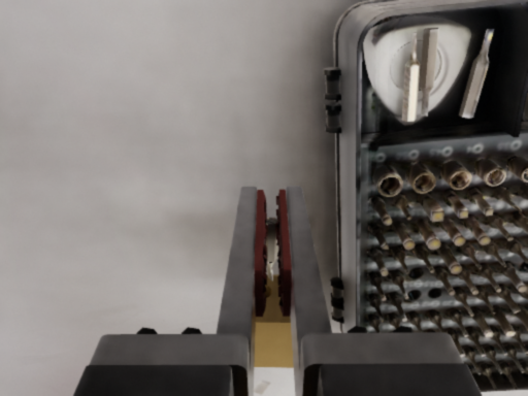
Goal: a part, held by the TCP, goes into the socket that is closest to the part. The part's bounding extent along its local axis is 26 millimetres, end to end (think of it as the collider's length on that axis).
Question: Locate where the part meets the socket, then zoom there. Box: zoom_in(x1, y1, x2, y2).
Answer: zoom_in(180, 190, 310, 320)
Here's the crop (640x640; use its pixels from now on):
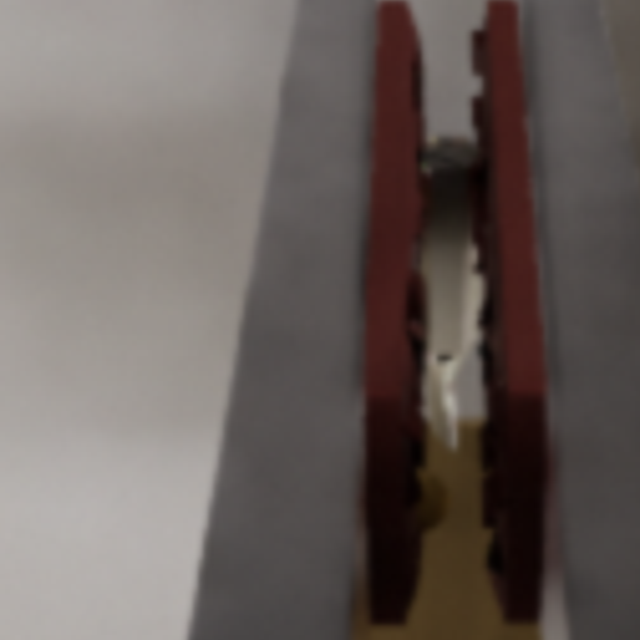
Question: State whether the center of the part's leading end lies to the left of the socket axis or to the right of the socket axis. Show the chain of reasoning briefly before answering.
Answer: Leading end at (442, 436), socket at (416, 502)
Gap along the axis ≈ 5.4 mm
Pushed straight in, it lands at (446, 477)
Its miss has a component of 32.4 px to the right
Scale that way ≈ 13.07 px/mm
Offset = 32.4 / 13.07 = 2.5 mm
Answer: right
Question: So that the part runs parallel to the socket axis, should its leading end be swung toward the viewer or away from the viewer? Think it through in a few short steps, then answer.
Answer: Leading end at (442, 436)
20 mm back along its center line: (447, 219)
If it were straight, that would be at (424, 265)
The difference has a component of 48.1 px away from the viewer
At about 11.09 px/mm, that's 48.1 / 11.09 = 4.3 mm
Its back end leans asin(4.3 / 20) = 12° that way, so its leading end points toward the viewer
Answer: away
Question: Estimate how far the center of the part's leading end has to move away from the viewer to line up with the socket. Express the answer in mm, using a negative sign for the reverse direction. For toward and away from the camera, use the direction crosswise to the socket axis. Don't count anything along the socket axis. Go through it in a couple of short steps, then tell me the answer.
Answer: Leading end at (442, 436), socket at (416, 502)
Gap along the axis ≈ 5.4 mm
Pushed straight in, it lands at (446, 477)
Its miss has a component of 22.0 px away from the viewer
Scale that way ≈ 11.17 px/mm
Offset = 22.0 / 11.17 = 2.0 mm
Answer: -2.0
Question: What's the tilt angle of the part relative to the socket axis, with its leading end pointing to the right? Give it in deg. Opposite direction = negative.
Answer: -6
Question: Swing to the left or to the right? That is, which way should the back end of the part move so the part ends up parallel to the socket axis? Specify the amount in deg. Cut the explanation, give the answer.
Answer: left, 6°
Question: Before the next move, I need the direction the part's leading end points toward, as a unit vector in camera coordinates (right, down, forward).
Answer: [-0.01, 0.86, 0.51]
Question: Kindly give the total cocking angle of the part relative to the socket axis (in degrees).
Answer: 14°
